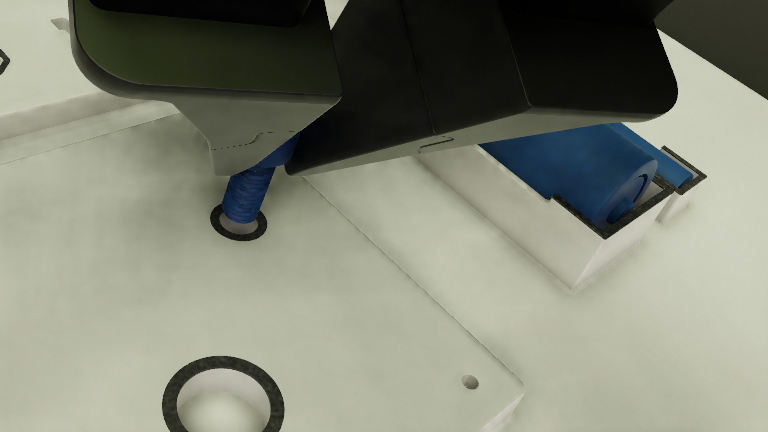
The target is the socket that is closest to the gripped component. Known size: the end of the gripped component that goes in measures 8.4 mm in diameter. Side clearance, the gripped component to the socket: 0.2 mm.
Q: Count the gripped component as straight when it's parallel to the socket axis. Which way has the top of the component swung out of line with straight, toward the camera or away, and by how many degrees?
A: Toward the camera, 6°

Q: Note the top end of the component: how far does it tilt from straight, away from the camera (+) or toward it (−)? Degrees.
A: -6°

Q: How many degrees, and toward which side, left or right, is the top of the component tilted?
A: 4 degrees, right

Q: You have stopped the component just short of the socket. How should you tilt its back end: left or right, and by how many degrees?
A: Left, 4°

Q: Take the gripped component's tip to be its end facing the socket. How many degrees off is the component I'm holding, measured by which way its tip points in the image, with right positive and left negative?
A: -4°

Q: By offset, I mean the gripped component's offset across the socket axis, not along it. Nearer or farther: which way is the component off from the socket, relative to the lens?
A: Nearer
